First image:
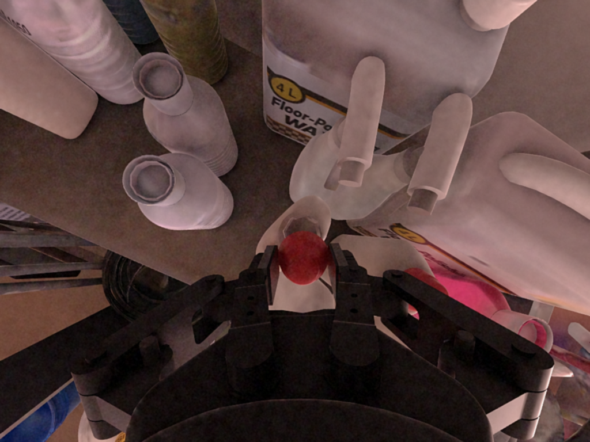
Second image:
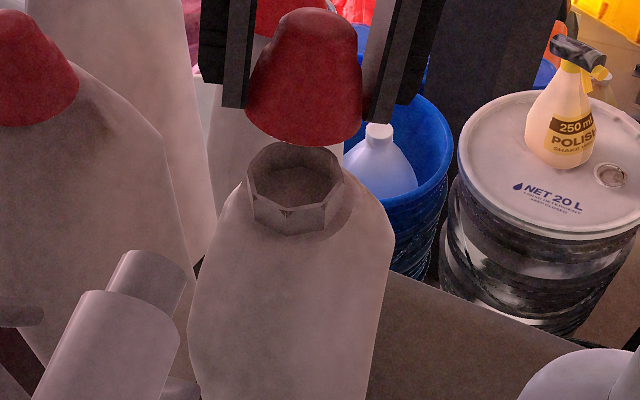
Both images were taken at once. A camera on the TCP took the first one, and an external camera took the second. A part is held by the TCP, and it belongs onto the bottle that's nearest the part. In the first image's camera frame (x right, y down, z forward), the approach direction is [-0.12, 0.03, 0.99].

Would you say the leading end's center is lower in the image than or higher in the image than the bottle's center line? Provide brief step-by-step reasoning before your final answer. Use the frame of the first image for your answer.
Leading end at (303, 256), bottle at (303, 233)
Gap along the axis ≈ 10.2 mm
Pushed straight on, it lands at (301, 254)
Its miss has a component of 20.7 px down in the image
Scale that way ≈ 1.38 px/mm
Offset = 20.7 / 1.38 = 15.0 mm
=> Lower

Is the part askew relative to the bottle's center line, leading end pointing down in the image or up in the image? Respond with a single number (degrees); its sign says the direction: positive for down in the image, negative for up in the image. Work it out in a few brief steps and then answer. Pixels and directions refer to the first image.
Leading end at (303, 256)
20 mm back along its center line: (302, 264)
If it were straight, that would be at (308, 259)
The difference has a component of 4.7 px down in the image
At about 1.67 px/mm, that's 4.7 / 1.67 = 2.8 mm
Its rear end leans asin(2.8 / 20) = 8° that way, so its leading end points up in the image
=> -8

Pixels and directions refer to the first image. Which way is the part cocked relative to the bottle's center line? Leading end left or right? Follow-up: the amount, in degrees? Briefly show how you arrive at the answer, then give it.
Leading end at (303, 256)
20 mm back along its center line: (302, 264)
If it were straight, that would be at (308, 259)
The difference has a component of 5.4 px left
At about 1.64 px/mm, that's 5.4 / 1.64 = 3.3 mm
Its rear end leans asin(3.3 / 20) = 9° that way, so its leading end points right
=> Right, 9°

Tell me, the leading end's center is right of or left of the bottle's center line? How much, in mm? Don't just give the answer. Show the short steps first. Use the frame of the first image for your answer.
Leading end at (303, 256), bottle at (303, 233)
Gap along the axis ≈ 10.2 mm
Pushed straight on, it lands at (301, 254)
Its miss has a component of 2.4 px left
Scale that way ≈ 1.36 px/mm
Offset = 2.4 / 1.36 = 1.8 mm
=> Left, 1.8 mm
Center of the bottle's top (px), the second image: (295, 173)
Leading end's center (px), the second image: (302, 111)
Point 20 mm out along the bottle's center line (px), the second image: (294, 122)
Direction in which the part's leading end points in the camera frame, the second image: [-0.18, 0.73, 0.66]
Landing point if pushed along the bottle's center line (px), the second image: (302, 136)

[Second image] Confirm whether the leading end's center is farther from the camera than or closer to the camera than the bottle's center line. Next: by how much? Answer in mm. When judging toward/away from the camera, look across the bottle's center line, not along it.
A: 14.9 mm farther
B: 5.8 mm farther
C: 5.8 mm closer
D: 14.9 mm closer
A

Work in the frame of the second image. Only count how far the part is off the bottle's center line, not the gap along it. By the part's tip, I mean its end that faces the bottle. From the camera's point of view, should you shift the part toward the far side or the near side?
The near side
